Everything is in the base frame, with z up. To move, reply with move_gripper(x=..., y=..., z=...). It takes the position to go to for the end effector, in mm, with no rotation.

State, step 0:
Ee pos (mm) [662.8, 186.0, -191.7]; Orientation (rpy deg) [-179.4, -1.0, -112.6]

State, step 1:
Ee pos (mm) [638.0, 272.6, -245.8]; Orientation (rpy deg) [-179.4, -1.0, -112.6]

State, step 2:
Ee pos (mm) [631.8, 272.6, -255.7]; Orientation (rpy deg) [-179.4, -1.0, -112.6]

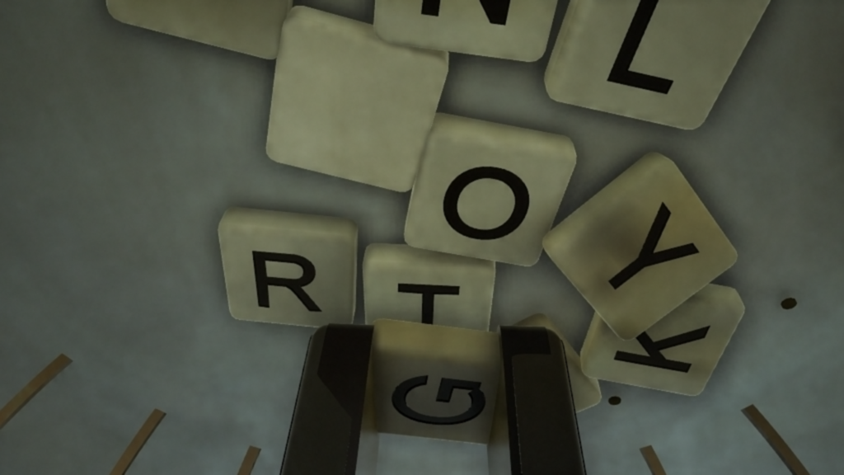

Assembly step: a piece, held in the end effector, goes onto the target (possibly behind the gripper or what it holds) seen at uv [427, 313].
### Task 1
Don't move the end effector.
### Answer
move_gripper(x=631.8, y=272.6, z=-255.7)
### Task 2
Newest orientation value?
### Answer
[-179.4, -1.0, -112.6]
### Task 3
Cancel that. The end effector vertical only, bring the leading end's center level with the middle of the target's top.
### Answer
move_gripper(x=631.8, y=272.6, z=-268.3)
